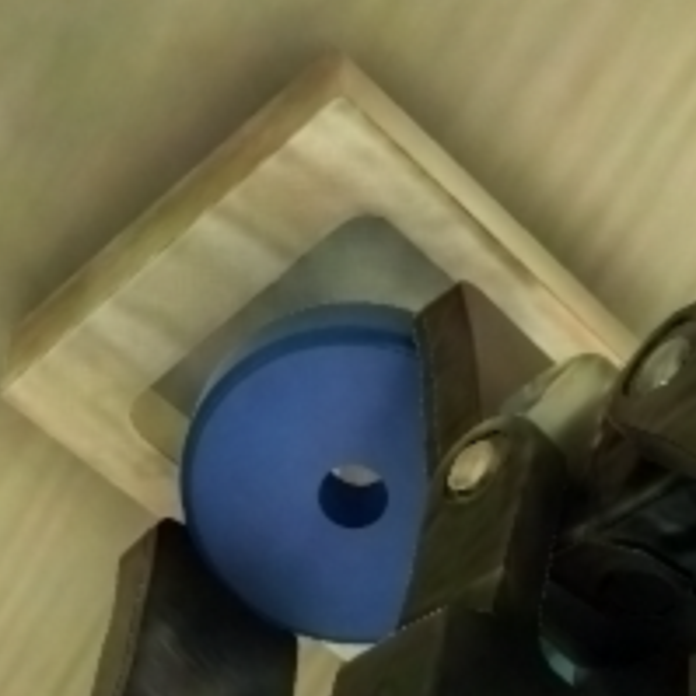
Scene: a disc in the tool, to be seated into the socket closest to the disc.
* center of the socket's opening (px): [355, 412]
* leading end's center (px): [359, 454]
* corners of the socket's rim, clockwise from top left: [115, 416], [368, 200], [590, 409], [345, 598]
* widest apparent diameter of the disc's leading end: 337 px
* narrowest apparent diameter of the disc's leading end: 303 px
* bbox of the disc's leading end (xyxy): [192, 296, 528, 602]
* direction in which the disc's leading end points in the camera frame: [0.06, -0.34, 0.94]
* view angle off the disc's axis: 26 degrees
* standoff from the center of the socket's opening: 10.6 mm
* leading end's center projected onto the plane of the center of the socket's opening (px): [353, 401]
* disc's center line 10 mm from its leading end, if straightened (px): [366, 508]
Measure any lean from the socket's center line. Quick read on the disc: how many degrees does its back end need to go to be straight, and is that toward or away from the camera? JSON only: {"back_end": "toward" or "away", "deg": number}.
{"back_end": "away", "deg": 10}
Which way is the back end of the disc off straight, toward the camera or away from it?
Toward the camera, by 10°.
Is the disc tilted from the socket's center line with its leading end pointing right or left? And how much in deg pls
7 degrees right
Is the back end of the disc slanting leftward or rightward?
It slants leftward.
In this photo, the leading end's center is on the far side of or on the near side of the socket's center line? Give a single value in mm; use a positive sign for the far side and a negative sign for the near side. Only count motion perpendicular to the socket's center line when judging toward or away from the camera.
-1.6
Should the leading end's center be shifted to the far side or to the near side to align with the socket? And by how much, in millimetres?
1.6 mm to the far side
